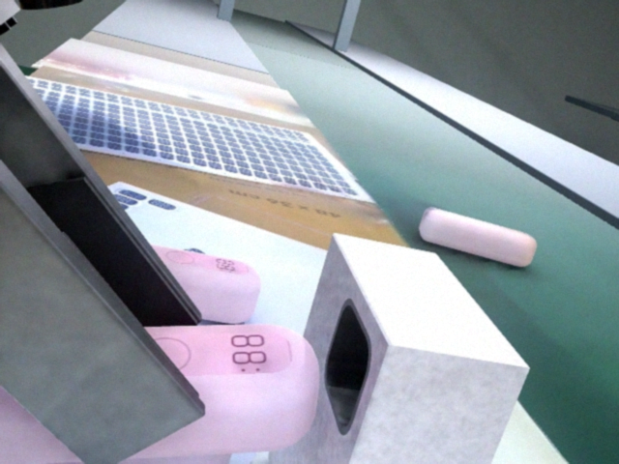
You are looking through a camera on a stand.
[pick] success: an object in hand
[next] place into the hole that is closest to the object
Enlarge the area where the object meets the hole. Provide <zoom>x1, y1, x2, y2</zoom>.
<zoom>160, 214, 410, 464</zoom>
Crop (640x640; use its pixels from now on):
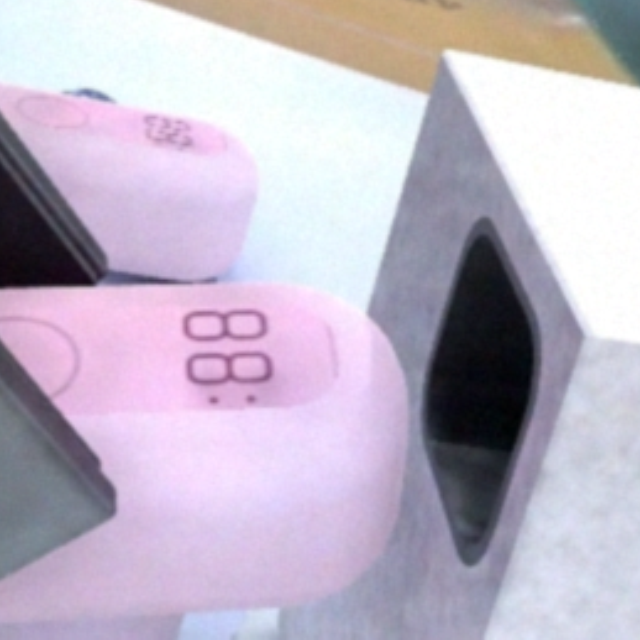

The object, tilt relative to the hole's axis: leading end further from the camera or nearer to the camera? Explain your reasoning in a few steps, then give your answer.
If it were straight, the object would be seen about 74° from end-on
It's seen about 81° from end-on
Its rear end leans 81 - 74 = 7° further from the camera, so its leading end points nearer to the camera
Final answer: Nearer

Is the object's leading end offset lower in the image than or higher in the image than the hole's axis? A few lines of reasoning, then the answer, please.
Leading end at (401, 435), hole at (475, 383)
Gap along the axis ≈ 5.8 mm
Pushed straight in, it lands at (454, 443)
Its miss has a component of 61.8 px toward the bottom of the picture
Scale that way ≈ 9.79 px/mm
Offset = 61.8 / 9.79 = 6.3 mm
Final answer: Lower

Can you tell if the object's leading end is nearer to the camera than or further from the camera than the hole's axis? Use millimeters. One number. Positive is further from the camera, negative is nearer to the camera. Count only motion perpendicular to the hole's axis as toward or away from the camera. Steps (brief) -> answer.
Leading end at (401, 435), hole at (475, 383)
Gap along the axis ≈ 5.8 mm
Pushed straight in, it lands at (454, 443)
Its miss has a component of 12.9 px further from the camera
Scale that way ≈ 2.92 px/mm
Offset = 12.9 / 2.92 = 4.4 mm
Final answer: +4.4

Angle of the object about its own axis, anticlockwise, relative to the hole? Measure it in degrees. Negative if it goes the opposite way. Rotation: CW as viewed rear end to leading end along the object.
-13

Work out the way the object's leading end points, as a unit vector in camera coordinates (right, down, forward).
[0.99, -0.01, 0.16]

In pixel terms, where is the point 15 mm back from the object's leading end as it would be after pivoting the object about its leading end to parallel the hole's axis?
(261, 414)
